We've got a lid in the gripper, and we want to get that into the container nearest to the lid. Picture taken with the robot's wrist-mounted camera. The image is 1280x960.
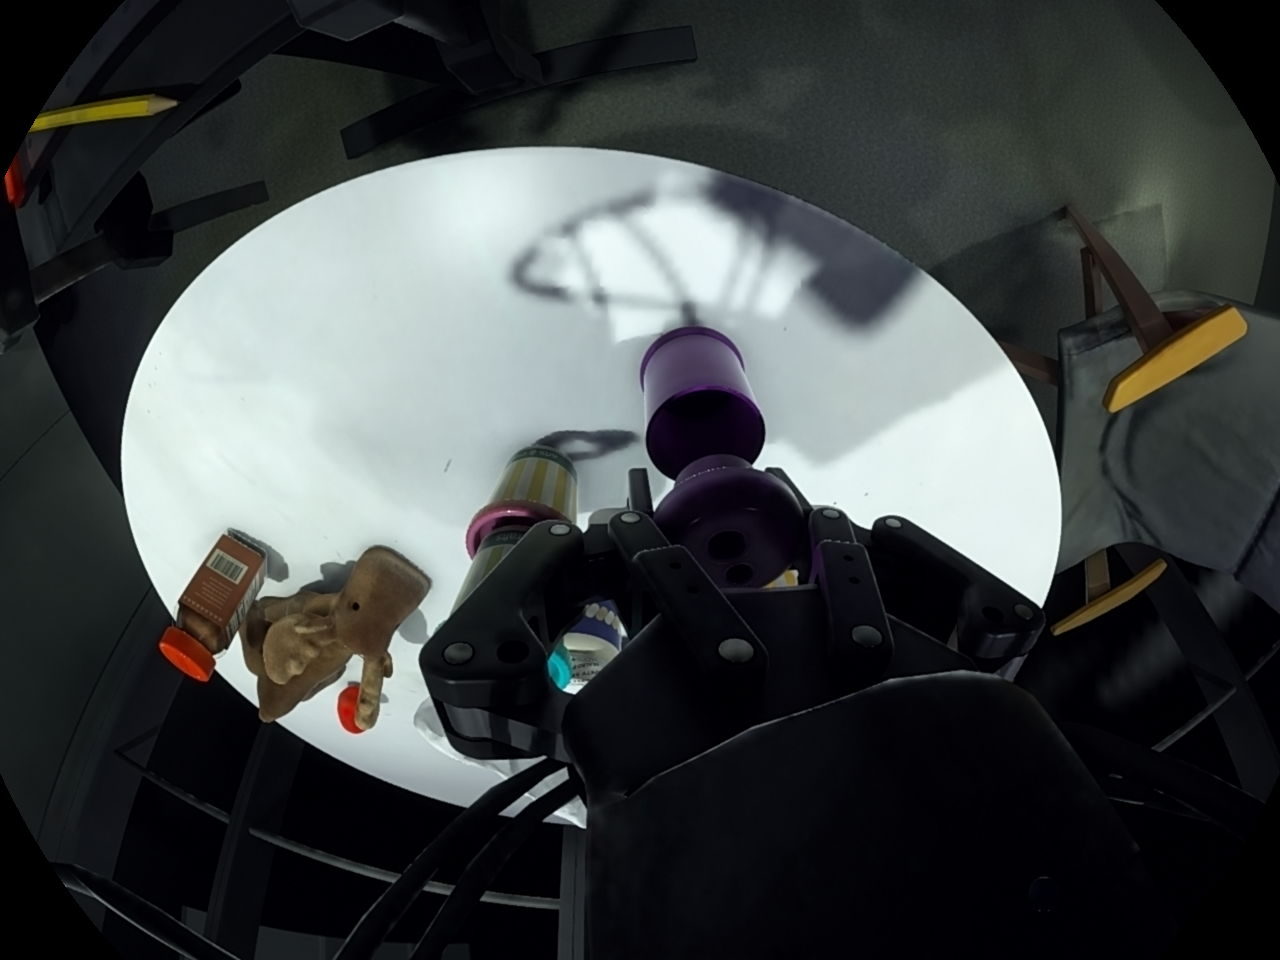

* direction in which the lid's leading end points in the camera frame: [-0.03, -0.60, 0.80]
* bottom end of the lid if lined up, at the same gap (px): (713, 475)
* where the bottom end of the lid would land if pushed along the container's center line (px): (709, 455)
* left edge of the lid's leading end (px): (673, 500)
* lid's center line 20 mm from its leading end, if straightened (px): (724, 534)
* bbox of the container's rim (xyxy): [650, 390, 761, 483]
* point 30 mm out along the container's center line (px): (717, 494)
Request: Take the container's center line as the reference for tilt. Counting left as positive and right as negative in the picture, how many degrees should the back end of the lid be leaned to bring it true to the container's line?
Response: 1.6°
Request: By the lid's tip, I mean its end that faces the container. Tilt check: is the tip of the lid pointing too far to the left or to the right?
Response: left
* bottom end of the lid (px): (716, 491)
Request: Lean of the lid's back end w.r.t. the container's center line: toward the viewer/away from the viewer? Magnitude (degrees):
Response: toward, 0.5 degrees
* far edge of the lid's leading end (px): (722, 522)
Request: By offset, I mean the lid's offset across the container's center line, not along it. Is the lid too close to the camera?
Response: No.
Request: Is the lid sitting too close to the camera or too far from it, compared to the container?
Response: Too far
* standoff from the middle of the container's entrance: 20.3 mm
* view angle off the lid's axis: 39.8 degrees
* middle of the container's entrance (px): (706, 439)
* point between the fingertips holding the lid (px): (704, 489)
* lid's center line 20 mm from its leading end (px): (726, 533)
